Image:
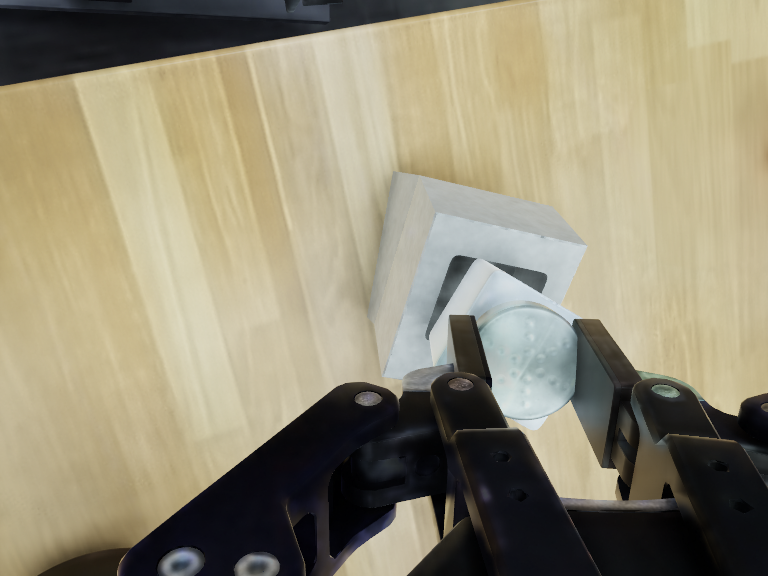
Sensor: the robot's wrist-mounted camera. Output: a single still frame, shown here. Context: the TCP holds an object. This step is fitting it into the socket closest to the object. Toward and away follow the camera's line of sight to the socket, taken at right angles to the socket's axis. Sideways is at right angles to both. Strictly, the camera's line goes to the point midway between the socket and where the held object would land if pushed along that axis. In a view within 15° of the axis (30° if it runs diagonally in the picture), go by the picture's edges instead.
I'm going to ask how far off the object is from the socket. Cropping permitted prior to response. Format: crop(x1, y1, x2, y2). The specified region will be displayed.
crop(270, 110, 720, 560)
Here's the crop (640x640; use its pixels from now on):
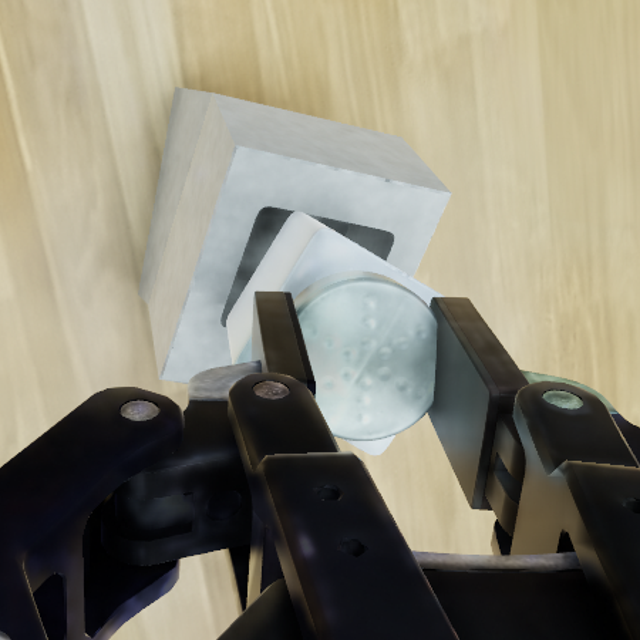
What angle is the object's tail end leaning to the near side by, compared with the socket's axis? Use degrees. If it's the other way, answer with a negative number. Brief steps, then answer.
Leading end at x=317, y=301
50 mm back along its center line: x=350, y=343
If it were straight, that would be at x=376, y=429
The difference has a component of 75.7 px to the near side
At about 3.79 px/mm, that's 75.7 / 3.79 = 20.0 mm
Its tail end leans asin(20.0 / 50) = 24° that way, so its leading end points to the far side
Final answer: 24
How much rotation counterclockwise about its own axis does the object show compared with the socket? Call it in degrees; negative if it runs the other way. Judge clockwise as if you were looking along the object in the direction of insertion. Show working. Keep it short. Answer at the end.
Across its leading end, its midline runs from x=281, y=359 to x=354, y=242
Matched to the socket, that would run from x=298, y=366 to x=336, y=235
So it's rolled about 16° clockwise
Final answer: -16
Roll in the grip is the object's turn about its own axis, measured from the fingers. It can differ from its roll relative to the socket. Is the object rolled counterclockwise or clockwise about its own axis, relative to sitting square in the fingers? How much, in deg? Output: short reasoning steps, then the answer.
Across its leading end, its midline runs from x=281, y=359 to x=354, y=242
Square in the fingers, that would run from x=314, y=368 to x=320, y=232
So it's rolled about 29° clockwise
Final answer: Clockwise, 29°
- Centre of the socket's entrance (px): x=306, y=280
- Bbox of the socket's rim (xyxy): [217, 204, 398, 350]
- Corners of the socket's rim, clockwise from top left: x=260, y=204, x=398, y=233, x=347, y=350, x=217, y=327
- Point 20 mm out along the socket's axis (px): x=325, y=322
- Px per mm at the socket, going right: 3.8
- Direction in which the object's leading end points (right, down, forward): [0.04, -0.11, 0.99]
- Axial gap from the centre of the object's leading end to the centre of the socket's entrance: 10.4 mm
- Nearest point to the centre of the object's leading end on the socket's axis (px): x=315, y=301
